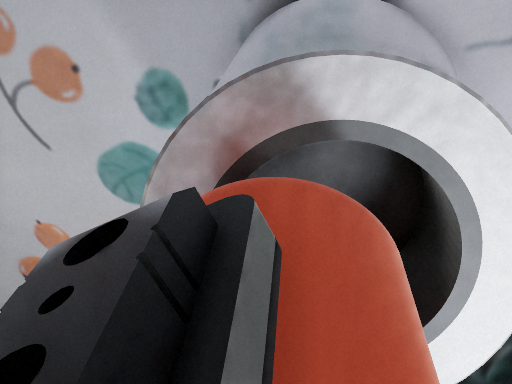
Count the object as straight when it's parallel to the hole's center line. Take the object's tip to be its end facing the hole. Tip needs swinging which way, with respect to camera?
Away from the camera.
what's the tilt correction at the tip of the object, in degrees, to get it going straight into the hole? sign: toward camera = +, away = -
-7°
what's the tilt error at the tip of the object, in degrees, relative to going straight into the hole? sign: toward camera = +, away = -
+7°
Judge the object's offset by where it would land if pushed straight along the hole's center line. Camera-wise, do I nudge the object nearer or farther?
farther
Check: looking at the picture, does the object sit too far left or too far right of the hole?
Too far left
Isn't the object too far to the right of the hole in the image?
No
